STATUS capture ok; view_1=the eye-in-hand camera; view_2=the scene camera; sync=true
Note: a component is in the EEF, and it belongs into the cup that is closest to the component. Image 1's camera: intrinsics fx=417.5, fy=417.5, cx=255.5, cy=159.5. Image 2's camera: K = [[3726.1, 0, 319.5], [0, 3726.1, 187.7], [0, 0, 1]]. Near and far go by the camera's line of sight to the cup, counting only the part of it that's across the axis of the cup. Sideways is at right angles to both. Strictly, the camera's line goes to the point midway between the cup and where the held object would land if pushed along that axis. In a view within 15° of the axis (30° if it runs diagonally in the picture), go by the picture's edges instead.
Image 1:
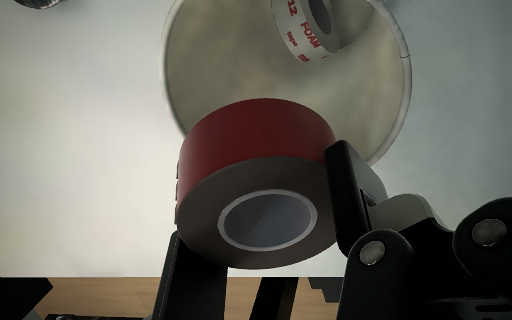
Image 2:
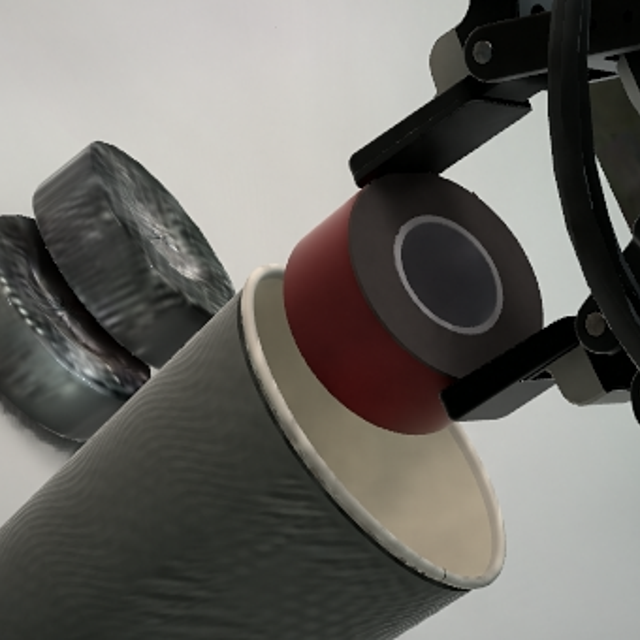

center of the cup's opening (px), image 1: (275, 91)
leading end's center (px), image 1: (257, 161)
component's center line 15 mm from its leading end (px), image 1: (262, 195)
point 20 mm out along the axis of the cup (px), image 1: (261, 118)
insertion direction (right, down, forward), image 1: [0.25, -0.55, 0.80]
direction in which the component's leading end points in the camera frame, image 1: [-0.10, -0.70, 0.71]
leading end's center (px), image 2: (380, 327)
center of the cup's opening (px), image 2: (376, 423)
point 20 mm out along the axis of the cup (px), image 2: (442, 371)
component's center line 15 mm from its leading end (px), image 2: (420, 296)
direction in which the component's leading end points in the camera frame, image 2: [-0.57, 0.48, 0.66]
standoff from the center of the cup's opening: 17.7 mm
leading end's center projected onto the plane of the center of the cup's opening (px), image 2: (322, 374)
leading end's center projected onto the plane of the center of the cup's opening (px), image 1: (269, 135)
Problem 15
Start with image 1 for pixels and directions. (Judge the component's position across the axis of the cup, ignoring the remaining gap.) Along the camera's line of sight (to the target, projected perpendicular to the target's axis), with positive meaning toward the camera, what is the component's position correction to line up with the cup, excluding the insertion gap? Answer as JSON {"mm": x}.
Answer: {"mm": 17.1}
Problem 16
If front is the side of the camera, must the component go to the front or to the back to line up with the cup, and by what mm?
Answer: To the front, 17.1 mm.
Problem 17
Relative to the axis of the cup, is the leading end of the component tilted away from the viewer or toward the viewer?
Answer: toward
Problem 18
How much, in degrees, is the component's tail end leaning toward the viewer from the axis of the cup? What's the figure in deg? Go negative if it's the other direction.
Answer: -3
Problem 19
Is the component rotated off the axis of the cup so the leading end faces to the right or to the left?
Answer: left
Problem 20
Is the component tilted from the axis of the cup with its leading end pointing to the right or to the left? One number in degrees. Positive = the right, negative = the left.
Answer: -23
